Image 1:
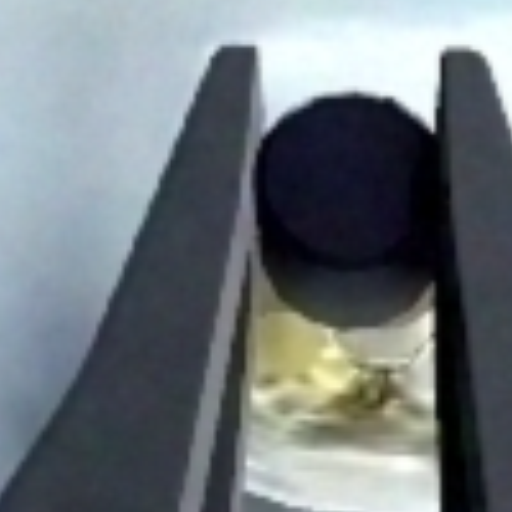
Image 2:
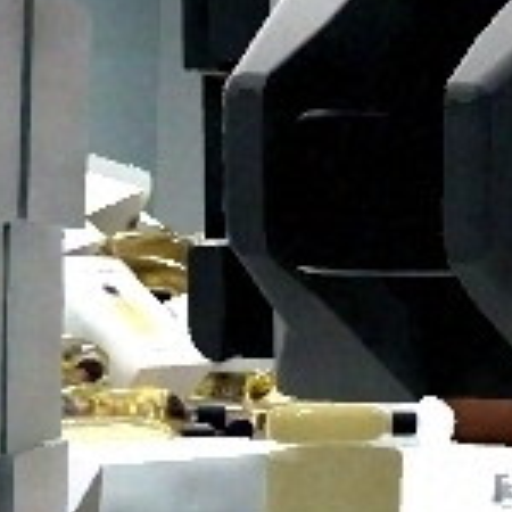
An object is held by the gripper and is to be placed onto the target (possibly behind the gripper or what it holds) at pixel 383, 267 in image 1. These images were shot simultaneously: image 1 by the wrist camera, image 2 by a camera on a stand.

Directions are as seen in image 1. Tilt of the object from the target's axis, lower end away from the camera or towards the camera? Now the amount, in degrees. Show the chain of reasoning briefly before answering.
If it were straight, the object would be seen about 17° from end-on
It's seen about 22° from end-on
Its back end leans 22 - 17 = 5° away from the camera, so its lower end points towards the camera
Final answer: towards, 5°
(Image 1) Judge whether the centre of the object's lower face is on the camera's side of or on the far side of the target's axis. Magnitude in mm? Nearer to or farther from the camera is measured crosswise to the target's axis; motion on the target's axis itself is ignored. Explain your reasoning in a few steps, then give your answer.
Image 1: lower end at (350, 242), target at (383, 267)
Image 2: lower end at (382, 271), target at (335, 453)
Let g be the gap along the axis, d the offset away from image 1's camera, and s the offset to the right in image 1
s ≈ -2.9 mm
In image 1 it looks 1.8 mm out along the axis: 0.28 g + 0.96 d + 0.03 s = 1.8
In image 2 it looks 16.5 mm out along the axis: 0.99 g - 0.13 d + 0.04 s = 16.5
Solving: g = 16.4 mm, d = -2.8 mm
Final answer: camera's side, 2.8 mm
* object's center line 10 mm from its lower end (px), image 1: (350, 193)
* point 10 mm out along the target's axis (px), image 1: (384, 233)
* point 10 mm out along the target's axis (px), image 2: (338, 341)
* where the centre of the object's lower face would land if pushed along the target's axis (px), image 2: (376, 449)
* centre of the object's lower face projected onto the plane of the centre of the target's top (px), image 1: (351, 297)
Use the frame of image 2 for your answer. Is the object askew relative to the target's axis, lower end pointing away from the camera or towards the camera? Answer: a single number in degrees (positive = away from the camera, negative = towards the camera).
4
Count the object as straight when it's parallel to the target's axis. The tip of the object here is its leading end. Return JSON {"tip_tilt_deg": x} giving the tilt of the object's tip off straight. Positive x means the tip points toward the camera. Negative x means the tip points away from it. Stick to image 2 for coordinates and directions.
{"tip_tilt_deg": -4}
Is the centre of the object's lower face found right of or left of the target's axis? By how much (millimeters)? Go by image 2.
right, 3.6 mm
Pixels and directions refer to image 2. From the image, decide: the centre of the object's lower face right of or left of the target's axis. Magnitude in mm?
right, 3.6 mm
